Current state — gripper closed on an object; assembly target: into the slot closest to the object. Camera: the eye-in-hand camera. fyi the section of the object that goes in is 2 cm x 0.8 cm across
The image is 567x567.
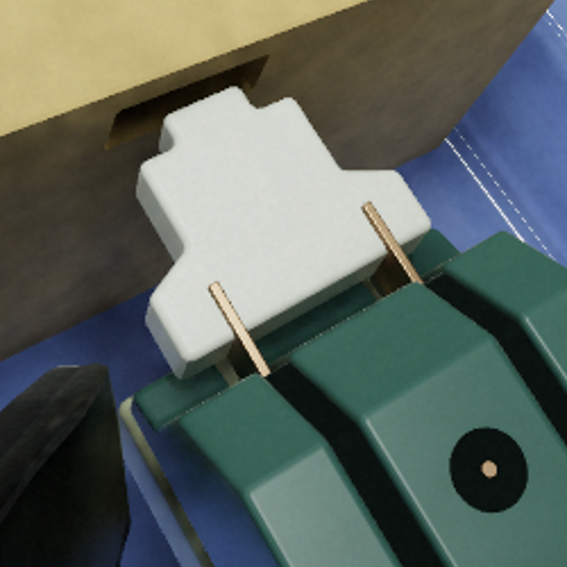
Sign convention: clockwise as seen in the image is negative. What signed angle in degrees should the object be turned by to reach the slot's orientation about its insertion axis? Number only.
-7.1

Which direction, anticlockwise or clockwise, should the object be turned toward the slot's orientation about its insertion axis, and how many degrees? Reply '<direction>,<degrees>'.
clockwise,7.1

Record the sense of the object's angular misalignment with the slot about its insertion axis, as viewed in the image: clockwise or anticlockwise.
anticlockwise

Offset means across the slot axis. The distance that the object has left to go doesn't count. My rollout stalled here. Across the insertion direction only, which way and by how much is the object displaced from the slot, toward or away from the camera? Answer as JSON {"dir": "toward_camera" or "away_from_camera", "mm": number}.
{"dir": "toward_camera", "mm": 3.3}
